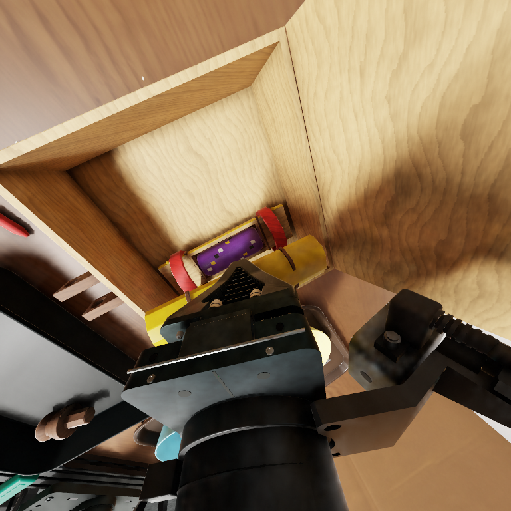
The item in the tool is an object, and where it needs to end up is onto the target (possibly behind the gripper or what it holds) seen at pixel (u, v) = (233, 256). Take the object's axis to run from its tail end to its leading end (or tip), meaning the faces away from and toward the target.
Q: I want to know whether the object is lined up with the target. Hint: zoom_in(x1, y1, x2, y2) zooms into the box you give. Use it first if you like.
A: zoom_in(140, 140, 420, 420)
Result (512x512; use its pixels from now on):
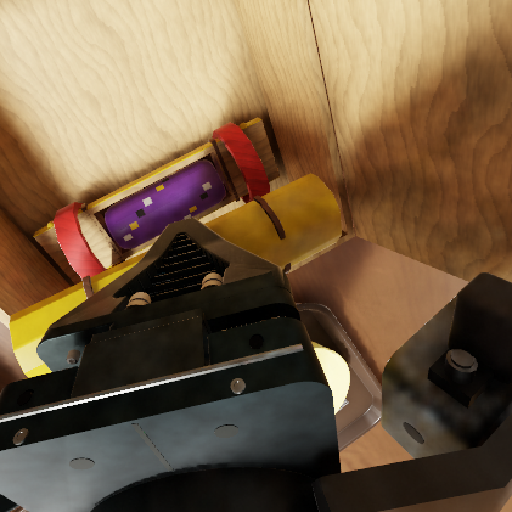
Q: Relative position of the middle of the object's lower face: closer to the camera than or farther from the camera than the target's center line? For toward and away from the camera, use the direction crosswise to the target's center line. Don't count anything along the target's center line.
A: farther
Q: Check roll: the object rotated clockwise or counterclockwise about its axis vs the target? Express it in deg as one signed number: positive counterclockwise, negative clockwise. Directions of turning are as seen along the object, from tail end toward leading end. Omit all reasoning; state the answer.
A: -7
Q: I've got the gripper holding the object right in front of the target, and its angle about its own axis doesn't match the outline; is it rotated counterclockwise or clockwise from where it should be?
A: It's rotated 7° clockwise from where it should be.
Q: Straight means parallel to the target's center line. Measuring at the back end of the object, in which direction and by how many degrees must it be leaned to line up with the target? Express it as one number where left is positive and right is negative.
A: +6°
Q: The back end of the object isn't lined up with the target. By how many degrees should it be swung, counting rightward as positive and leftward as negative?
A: -6°
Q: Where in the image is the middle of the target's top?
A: (171, 214)
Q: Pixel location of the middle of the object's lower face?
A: (190, 269)
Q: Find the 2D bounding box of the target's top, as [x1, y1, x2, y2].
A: [120, 184, 219, 244]
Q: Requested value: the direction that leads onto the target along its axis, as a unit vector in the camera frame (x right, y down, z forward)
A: [-0.29, -0.42, 0.86]
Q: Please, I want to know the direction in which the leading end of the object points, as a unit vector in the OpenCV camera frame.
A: [-0.39, -0.40, 0.83]
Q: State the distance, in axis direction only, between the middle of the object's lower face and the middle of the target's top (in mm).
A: 40.1
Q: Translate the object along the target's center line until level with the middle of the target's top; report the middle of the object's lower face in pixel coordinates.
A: (174, 231)
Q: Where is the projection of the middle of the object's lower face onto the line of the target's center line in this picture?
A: (186, 249)
